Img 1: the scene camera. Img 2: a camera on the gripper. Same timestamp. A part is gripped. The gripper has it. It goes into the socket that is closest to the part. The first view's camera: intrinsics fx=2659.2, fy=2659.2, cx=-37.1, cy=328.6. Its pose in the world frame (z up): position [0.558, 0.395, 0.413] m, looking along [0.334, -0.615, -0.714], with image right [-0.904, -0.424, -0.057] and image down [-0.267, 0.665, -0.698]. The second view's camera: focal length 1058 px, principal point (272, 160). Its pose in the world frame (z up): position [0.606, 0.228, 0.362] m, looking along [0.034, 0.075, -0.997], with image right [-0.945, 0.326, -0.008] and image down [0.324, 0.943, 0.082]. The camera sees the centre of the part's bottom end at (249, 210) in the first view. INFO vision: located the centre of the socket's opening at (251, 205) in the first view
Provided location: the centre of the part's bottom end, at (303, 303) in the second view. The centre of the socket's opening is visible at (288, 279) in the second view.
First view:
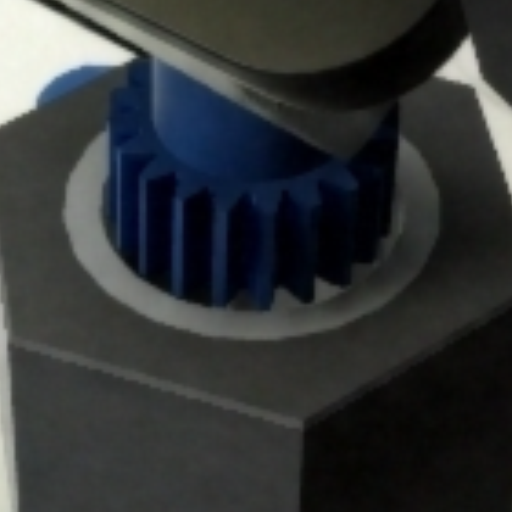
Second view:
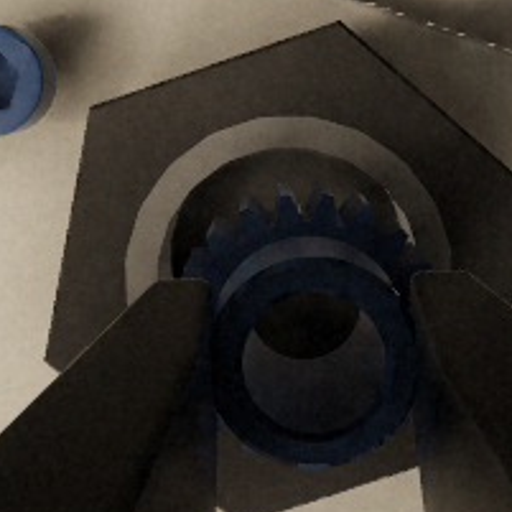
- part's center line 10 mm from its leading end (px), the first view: (253, 116)
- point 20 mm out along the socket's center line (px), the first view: (256, 11)
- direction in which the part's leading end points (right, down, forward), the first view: [0.04, 0.69, 0.72]
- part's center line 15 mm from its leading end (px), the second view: (311, 345)
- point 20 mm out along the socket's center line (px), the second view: (290, 332)
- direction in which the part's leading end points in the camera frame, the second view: [-0.01, -0.08, 1.00]
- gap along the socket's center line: 2 mm
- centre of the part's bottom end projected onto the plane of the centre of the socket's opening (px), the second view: (303, 299)
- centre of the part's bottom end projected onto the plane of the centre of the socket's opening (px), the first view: (248, 225)
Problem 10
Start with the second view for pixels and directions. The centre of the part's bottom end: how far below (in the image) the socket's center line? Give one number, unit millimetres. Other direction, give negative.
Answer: 2
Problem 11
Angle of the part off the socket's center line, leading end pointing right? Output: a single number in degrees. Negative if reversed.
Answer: -0.9
